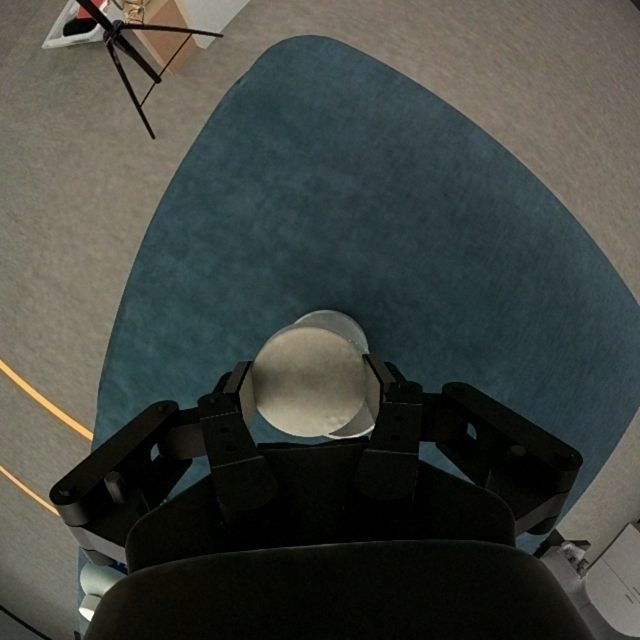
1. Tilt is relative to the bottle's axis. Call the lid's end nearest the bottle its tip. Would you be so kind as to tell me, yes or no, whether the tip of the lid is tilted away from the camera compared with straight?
Yes

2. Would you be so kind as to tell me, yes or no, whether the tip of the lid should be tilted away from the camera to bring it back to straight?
No

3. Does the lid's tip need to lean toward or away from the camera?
It needs to lean toward the camera.

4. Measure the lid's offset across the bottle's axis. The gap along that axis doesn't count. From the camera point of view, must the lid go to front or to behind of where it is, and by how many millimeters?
To behind, 23.1 mm

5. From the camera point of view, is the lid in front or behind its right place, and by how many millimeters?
In front, 23.1 mm

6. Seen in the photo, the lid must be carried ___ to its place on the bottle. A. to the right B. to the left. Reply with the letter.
A

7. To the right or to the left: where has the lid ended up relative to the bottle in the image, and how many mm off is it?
To the left, 16.3 mm
